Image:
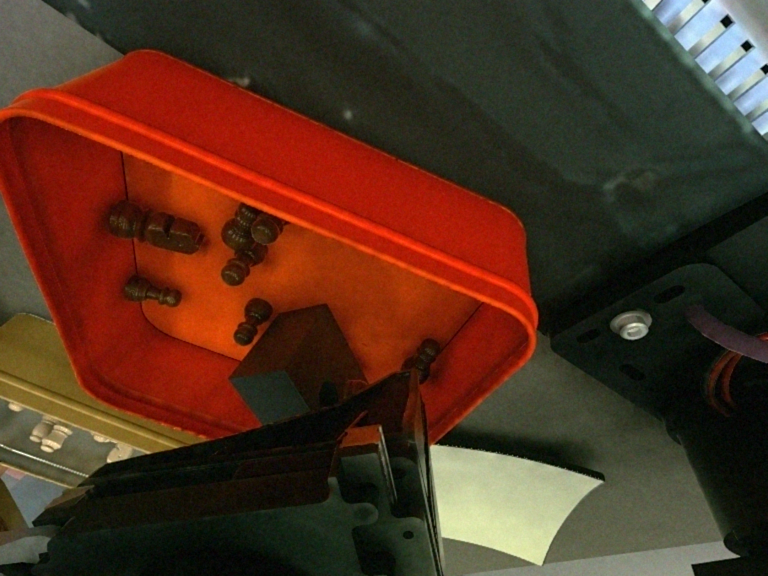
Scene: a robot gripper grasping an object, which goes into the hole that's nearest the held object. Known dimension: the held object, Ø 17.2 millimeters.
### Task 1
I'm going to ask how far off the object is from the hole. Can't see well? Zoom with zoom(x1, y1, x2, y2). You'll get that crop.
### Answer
zoom(280, 360, 380, 460)
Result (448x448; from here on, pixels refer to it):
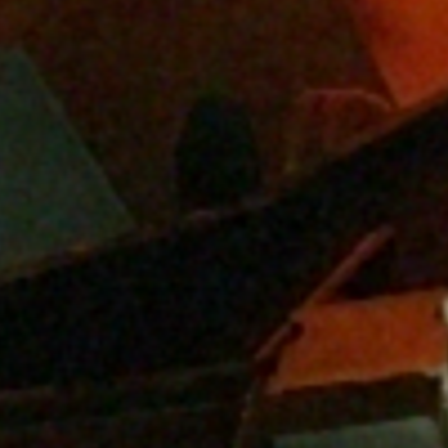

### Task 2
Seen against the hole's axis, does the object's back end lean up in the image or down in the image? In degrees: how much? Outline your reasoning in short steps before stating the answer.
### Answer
Leading end at (309, 169)
10 mm back along its center line: (391, 166)
If it were straight, that would be at (387, 161)
The difference has a component of 5.0 px down in the image
At about 9.3 px/mm, that's 5.0 / 9.3 = 0.5 mm
Its back end leans asin(0.5 / 10) = 3° that way, so its leading end points up in the image
=> Down, 3°

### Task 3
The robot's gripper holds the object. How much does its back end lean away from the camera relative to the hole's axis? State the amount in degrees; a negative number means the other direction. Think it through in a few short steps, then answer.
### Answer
If it were straight, the object would be seen about 60° from end-on
It's seen about 66° from end-on
Its back end leans 66 - 60 = 6° farther from the camera, so its leading end points closer to the camera
=> +6

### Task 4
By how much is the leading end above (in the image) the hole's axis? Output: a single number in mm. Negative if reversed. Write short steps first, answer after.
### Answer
Leading end at (309, 169), hole at (220, 174)
Gap along the axis ≈ 12.1 mm
Pushed straight in, it lands at (218, 178)
Its miss has a component of 4.6 px down in the image
Scale that way ≈ 8.92 px/mm
Offset = 4.6 / 8.92 = 0.5 mm
=> -0.5

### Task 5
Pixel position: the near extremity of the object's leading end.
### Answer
(278, 173)

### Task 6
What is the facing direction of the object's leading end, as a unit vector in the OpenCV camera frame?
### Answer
[-0.95, 0.12, 0.29]

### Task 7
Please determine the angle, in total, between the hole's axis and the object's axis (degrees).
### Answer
7°
